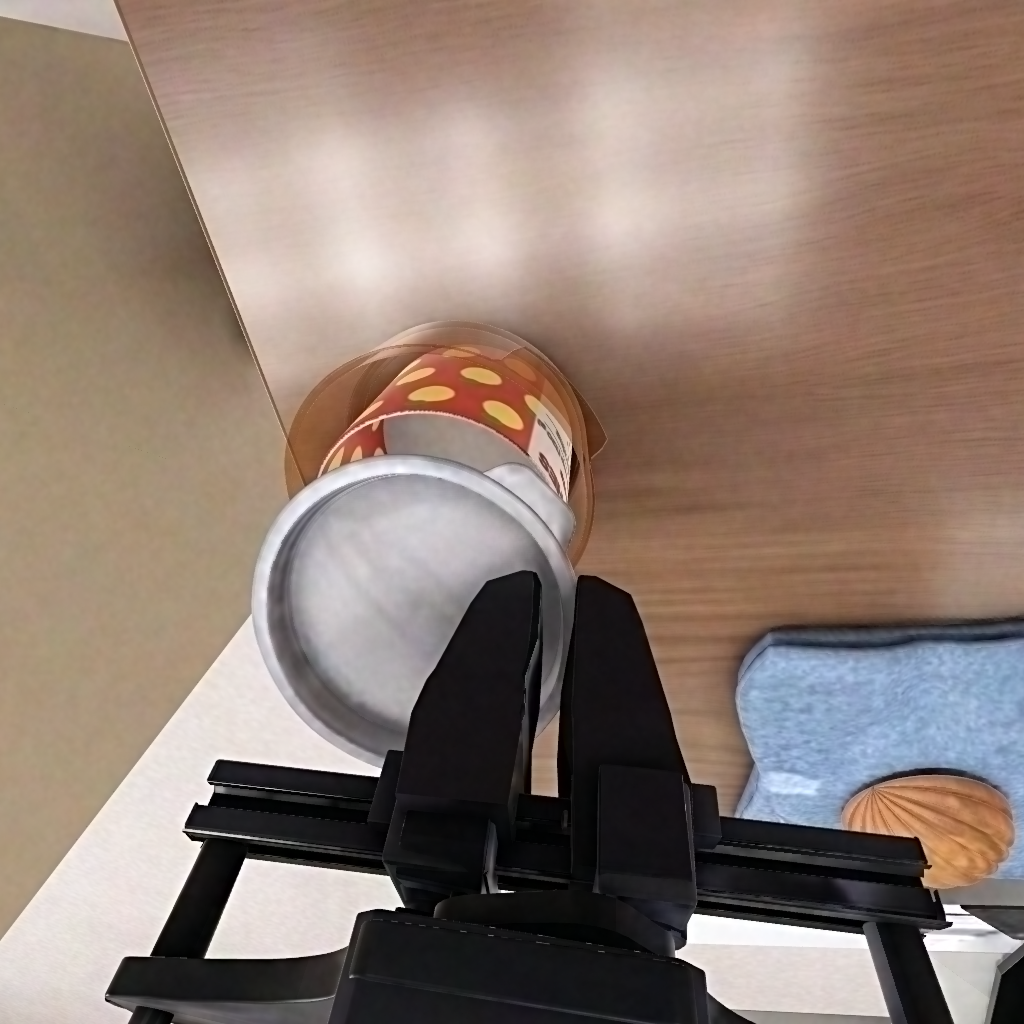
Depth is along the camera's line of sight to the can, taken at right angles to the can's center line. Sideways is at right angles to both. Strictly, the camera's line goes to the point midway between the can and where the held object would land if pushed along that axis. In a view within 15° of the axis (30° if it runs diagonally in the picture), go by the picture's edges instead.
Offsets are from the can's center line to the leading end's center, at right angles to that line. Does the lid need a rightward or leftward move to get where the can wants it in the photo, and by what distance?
Leftward, 4.3 mm
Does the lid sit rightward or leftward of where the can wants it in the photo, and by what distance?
Rightward, 4.3 mm
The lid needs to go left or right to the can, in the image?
Left
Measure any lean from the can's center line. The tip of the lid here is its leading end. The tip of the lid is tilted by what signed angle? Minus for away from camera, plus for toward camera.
-17°
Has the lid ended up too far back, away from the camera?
Yes
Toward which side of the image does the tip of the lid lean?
Right
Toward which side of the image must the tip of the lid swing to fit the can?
Left
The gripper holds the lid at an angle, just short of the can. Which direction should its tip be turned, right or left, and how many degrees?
Left, 7 degrees
